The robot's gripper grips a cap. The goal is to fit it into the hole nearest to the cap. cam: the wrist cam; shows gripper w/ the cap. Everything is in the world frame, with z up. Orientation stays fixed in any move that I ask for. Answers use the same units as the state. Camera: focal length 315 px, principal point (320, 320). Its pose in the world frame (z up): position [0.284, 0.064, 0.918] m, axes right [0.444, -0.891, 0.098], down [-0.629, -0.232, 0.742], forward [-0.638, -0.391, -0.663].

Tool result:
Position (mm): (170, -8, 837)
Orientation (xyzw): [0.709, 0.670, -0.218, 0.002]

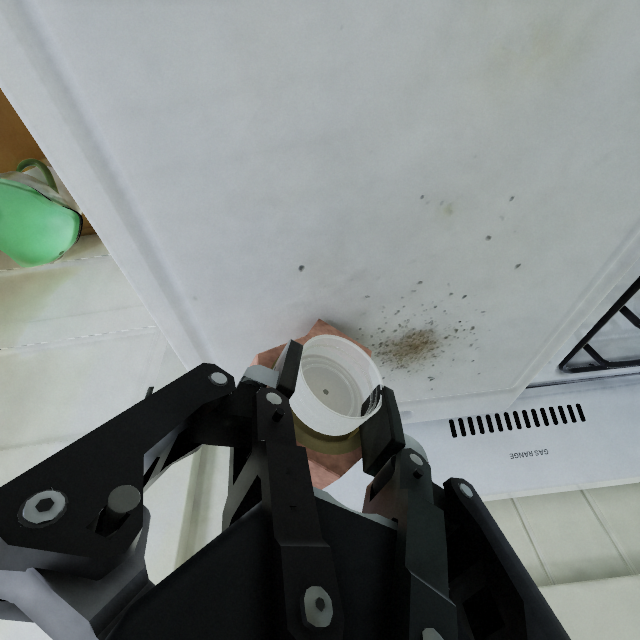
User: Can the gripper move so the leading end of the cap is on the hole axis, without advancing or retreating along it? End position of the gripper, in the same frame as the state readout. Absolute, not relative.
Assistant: (170, -10, 835)
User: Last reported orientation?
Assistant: [0.709, 0.670, -0.218, 0.002]
